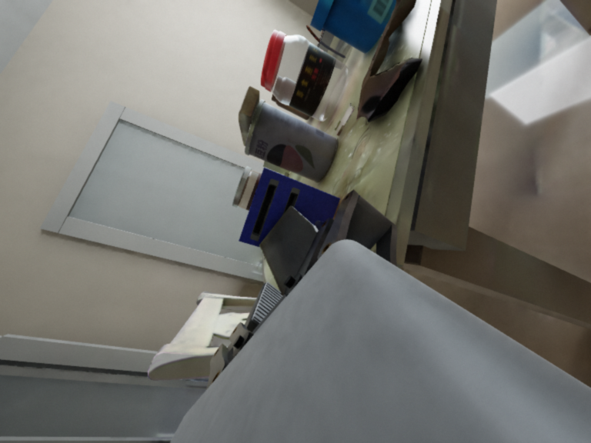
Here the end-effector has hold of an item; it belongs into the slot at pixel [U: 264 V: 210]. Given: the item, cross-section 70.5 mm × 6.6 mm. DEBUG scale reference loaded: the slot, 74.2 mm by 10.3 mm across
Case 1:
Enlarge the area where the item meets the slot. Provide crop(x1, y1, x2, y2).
crop(200, 150, 330, 280)
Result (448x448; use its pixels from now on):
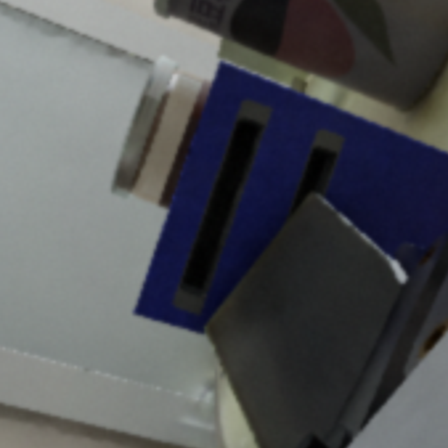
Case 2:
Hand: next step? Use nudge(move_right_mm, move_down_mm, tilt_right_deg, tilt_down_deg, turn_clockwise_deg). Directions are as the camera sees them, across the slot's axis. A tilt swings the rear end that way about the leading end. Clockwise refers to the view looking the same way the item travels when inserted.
nudge(-14.9, -21.8, -11, -18, -16)
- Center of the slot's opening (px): (221, 207)
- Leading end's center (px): (261, 263)
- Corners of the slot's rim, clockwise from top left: (239, 115), (264, 124), (203, 297), (179, 290)
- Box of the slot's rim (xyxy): [179, 115, 264, 297]
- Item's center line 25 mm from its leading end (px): (283, 293)
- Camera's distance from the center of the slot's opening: 25.1 cm
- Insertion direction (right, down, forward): [-0.22, -0.13, 0.97]
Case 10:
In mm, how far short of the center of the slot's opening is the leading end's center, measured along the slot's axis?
Hard to tell when looking along the axis: about 0 to 25 mm. A side view would help.
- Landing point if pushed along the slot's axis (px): (259, 259)
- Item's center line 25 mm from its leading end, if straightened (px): (269, 274)
